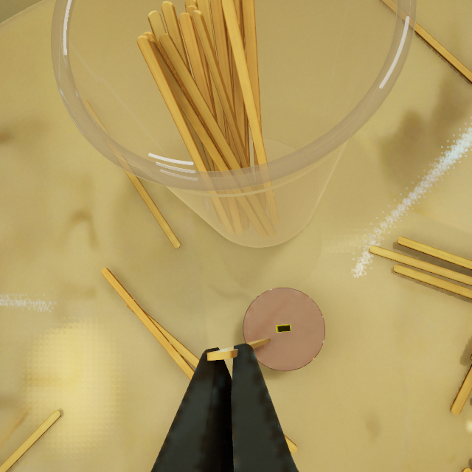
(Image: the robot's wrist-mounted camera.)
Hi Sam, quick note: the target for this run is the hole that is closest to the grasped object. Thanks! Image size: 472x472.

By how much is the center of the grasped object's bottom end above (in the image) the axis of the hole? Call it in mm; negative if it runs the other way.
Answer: -5.7

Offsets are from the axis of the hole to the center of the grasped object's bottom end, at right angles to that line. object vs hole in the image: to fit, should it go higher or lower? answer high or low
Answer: high

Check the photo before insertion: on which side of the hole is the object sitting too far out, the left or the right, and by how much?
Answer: The left, 8.8 mm

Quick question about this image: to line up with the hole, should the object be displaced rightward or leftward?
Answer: It should be displaced rightward.

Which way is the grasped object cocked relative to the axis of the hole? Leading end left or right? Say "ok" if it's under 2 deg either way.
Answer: ok

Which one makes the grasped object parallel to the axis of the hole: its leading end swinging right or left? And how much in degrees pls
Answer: 1 deg left

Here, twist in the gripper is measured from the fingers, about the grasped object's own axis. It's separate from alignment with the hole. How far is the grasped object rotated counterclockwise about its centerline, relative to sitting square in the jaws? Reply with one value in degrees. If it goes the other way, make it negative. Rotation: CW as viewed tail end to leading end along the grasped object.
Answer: -6

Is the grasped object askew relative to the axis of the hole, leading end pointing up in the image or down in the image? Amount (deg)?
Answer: 0 deg

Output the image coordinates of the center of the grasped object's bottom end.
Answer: [265, 340]

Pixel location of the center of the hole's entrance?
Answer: [283, 328]

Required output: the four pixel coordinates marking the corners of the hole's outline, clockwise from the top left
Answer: [276, 325], [290, 324], [290, 331], [277, 332]

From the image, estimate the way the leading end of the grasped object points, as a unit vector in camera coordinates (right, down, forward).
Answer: [0.13, 0.22, 0.97]

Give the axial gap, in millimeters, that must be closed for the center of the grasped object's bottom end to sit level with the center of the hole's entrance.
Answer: Can't tell exactly when looking along the axis: probably 0 to 9 mm. A side view would settle it.

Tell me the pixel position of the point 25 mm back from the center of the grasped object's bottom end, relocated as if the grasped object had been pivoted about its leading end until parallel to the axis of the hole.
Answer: [262, 341]

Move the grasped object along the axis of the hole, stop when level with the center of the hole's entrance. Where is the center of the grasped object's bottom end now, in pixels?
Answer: [265, 340]
